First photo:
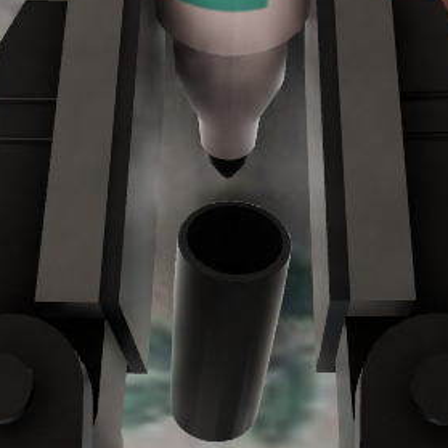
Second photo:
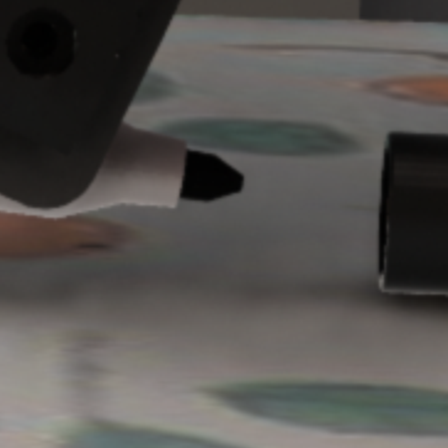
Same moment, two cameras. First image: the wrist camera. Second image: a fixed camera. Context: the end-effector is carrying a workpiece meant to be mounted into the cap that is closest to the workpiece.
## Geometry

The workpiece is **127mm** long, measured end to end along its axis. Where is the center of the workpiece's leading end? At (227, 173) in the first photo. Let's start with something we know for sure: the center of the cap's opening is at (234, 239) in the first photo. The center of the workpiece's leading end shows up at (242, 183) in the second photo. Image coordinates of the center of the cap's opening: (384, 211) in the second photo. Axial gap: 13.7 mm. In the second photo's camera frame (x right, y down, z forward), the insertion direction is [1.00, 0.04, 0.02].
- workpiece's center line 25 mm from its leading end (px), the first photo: (231, 14)
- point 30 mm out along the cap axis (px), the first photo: (258, 52)
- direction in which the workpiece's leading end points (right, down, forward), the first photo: [-0.01, 0.65, 0.76]
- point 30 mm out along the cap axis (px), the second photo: (69, 198)
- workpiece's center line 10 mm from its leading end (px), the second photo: (138, 166)
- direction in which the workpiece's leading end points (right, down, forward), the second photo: [0.98, 0.16, 0.11]
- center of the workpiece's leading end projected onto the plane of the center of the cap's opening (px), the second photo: (386, 189)
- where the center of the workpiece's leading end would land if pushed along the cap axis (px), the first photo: (218, 251)
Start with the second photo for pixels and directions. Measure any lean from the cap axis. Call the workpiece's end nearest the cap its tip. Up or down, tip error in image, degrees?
Down 7°
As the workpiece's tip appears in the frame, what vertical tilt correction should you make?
Tip tilted up
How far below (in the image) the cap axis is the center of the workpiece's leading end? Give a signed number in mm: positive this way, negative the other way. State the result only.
-2
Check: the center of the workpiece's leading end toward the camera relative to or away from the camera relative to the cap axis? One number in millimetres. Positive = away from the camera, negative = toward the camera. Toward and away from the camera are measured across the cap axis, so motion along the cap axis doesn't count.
-2
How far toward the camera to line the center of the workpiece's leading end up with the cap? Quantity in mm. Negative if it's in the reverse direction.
-2
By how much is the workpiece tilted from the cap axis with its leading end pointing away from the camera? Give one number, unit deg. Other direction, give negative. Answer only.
5
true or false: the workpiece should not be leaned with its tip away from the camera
true
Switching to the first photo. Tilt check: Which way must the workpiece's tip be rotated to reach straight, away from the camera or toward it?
The tip must be rotated 8° toward the camera.
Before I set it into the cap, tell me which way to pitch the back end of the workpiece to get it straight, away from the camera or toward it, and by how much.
Away from the camera by 8°
